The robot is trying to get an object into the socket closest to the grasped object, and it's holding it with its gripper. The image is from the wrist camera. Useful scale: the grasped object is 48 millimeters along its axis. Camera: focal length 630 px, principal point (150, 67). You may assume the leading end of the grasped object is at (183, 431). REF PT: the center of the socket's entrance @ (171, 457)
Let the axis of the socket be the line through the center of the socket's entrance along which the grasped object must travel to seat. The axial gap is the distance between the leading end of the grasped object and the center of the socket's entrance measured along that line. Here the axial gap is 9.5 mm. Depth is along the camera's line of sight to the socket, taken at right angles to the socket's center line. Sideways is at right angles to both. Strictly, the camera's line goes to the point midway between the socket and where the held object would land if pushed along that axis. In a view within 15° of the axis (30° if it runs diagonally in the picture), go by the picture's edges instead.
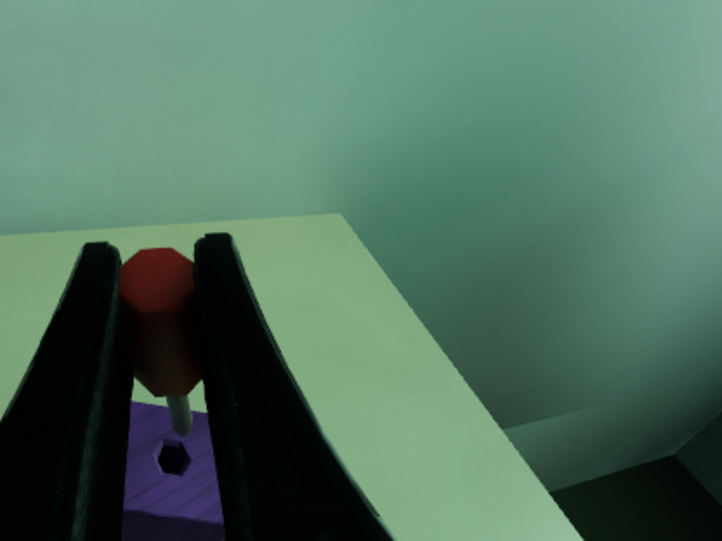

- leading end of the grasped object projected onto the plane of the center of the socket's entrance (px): (172, 458)
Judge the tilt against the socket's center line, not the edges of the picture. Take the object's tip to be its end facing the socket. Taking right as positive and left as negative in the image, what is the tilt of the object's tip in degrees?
16°
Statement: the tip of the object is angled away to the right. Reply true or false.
true
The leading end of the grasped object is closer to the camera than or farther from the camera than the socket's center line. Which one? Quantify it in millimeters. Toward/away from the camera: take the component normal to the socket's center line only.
0.0 mm
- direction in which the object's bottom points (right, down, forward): [0.12, 0.83, 0.55]
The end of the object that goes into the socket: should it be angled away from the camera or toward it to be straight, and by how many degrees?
Toward the camera, 12°
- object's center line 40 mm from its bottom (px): (161, 307)
